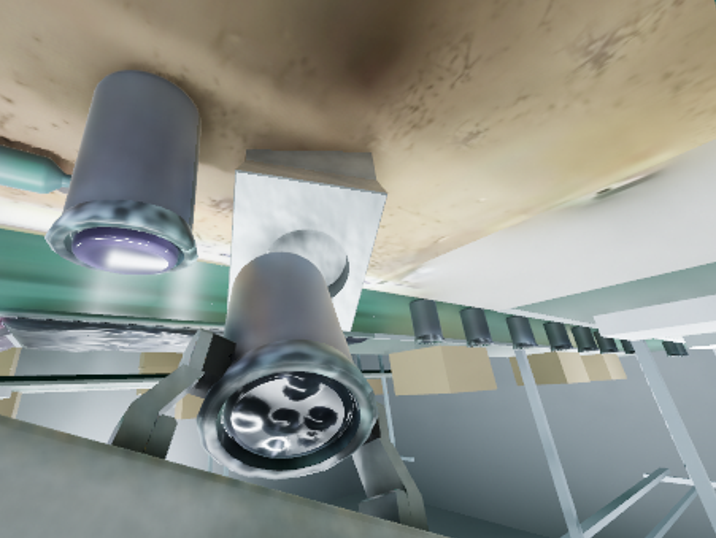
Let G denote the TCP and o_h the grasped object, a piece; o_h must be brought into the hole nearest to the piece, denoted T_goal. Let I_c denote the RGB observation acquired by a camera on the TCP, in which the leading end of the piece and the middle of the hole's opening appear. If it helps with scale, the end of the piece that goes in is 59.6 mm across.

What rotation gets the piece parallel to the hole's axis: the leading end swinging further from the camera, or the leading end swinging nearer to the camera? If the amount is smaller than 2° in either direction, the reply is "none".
none

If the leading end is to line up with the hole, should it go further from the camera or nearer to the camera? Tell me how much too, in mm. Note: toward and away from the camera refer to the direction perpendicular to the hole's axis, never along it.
nearer, 5 mm

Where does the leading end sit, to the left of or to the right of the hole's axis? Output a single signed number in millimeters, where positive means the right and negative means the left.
-16

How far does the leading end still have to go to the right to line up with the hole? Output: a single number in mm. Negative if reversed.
16
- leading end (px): (279, 292)
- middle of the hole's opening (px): (306, 269)
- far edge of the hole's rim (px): (302, 305)
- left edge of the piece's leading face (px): (233, 291)
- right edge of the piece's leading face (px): (324, 293)
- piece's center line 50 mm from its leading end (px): (283, 344)
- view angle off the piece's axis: 31°
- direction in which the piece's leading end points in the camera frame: [-0.10, -0.43, 0.90]
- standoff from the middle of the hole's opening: 25 mm
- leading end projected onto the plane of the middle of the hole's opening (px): (282, 273)
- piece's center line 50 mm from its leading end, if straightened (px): (271, 345)
